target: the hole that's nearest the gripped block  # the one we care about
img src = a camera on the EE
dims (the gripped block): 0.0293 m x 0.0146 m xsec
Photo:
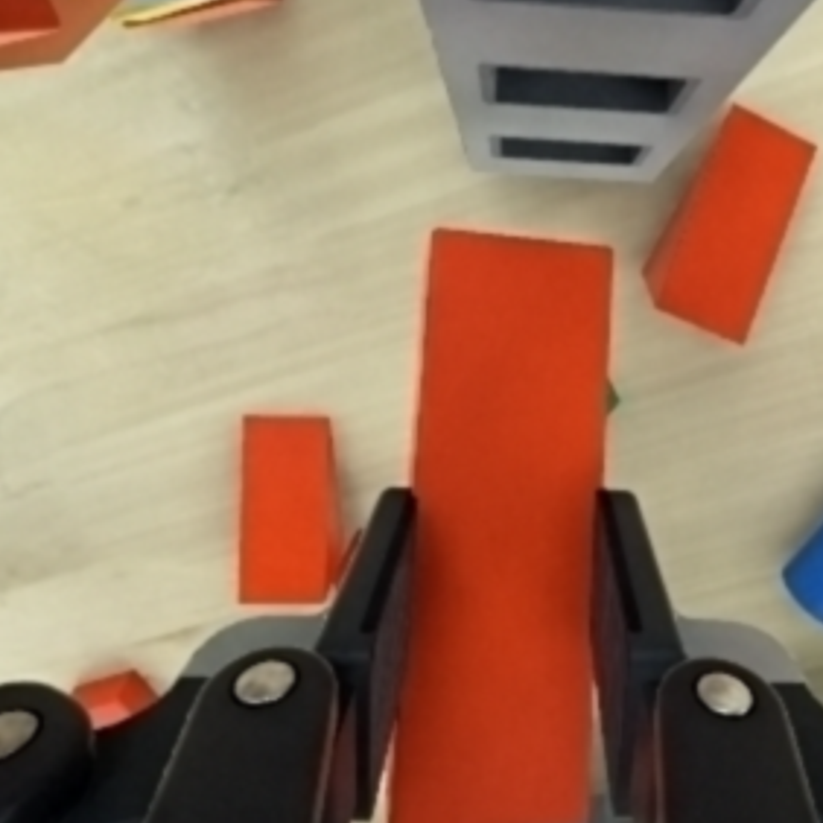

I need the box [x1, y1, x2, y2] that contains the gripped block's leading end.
[424, 225, 616, 260]
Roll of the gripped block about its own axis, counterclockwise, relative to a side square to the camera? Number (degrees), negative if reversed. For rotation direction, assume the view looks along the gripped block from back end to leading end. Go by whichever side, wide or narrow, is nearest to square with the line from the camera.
-11
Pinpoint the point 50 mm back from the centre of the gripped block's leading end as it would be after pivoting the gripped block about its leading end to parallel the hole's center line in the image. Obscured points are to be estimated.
(502,547)
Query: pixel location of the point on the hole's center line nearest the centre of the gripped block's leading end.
(577,249)
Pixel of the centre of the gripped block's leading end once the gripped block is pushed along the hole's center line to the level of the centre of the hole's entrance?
(525,82)
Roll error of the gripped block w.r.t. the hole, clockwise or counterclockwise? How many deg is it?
Clockwise, 12°
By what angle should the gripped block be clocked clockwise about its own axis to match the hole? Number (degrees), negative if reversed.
-12
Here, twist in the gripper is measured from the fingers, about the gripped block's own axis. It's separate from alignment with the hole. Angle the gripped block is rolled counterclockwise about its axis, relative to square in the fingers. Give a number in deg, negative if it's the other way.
-12
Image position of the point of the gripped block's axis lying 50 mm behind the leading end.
(499,554)
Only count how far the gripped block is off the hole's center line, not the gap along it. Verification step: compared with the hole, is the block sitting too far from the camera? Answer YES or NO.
NO
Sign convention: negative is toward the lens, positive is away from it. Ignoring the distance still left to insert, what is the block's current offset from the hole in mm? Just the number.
-2.9
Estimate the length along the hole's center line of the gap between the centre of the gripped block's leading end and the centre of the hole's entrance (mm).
27.2 mm
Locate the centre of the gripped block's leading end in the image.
(517,244)
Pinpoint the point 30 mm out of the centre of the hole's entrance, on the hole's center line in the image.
(577,266)
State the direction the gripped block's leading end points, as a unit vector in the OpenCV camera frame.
[0.05, -0.99, 0.10]
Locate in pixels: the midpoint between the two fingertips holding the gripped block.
(507,545)
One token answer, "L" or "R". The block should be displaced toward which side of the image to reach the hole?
R
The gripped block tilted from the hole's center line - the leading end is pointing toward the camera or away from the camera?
Away
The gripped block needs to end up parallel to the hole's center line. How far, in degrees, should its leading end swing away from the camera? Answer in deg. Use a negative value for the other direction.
-4
